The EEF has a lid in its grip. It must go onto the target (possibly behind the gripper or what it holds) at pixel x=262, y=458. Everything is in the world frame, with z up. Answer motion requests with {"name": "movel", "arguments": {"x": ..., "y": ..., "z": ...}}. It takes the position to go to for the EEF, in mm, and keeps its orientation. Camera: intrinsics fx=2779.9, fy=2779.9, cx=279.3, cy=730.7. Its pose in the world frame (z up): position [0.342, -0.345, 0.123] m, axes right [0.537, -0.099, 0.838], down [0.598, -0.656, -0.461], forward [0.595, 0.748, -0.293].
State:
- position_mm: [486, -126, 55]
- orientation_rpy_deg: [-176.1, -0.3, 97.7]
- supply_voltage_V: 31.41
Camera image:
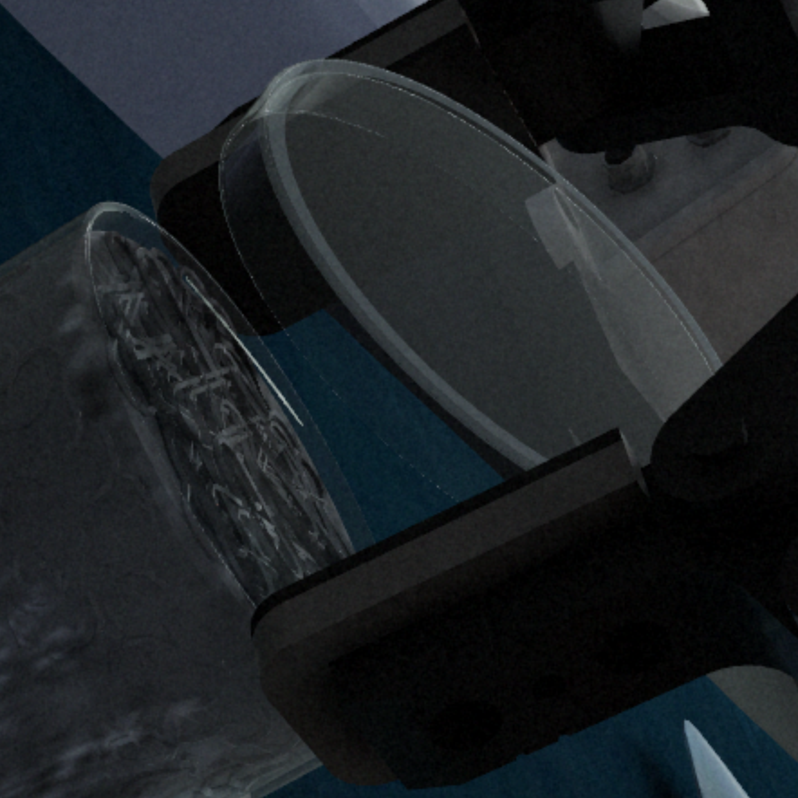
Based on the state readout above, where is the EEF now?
[486, -126, 55]
